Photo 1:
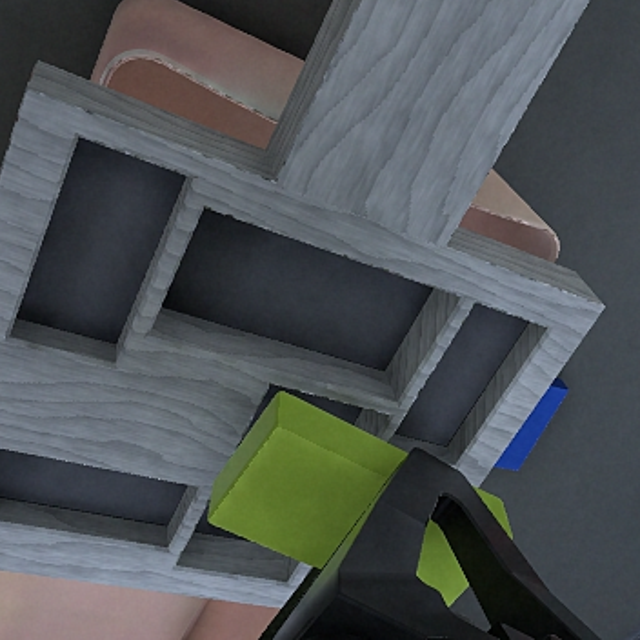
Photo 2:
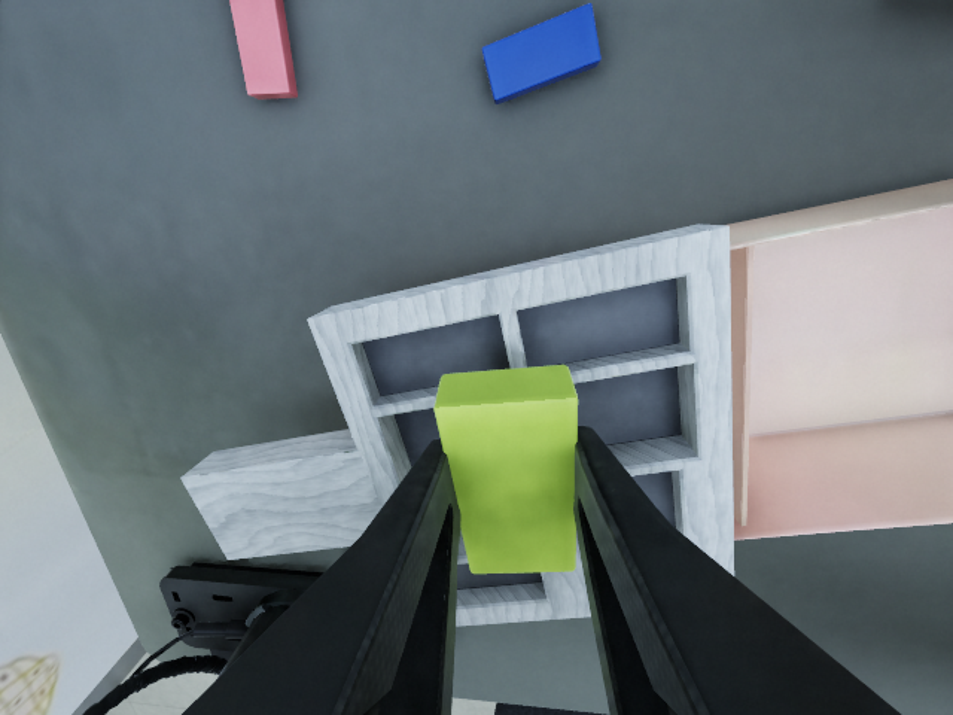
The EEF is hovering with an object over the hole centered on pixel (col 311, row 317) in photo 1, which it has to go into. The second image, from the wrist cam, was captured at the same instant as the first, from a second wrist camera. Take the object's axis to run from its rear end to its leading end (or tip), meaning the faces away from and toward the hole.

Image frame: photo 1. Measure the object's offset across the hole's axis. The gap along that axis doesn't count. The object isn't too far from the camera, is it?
Yes, it is.
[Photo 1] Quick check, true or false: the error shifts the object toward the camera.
False
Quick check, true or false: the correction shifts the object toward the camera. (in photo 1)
True
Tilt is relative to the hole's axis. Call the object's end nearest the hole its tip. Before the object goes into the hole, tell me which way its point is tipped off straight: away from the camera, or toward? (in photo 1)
Away
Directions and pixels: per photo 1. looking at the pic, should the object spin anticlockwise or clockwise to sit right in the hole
anticlockwise
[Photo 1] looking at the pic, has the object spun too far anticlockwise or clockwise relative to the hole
clockwise
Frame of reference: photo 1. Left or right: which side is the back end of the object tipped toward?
Left
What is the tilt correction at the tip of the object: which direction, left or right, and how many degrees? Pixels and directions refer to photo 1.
Left, 8°
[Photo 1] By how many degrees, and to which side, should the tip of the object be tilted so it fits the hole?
8° to the left
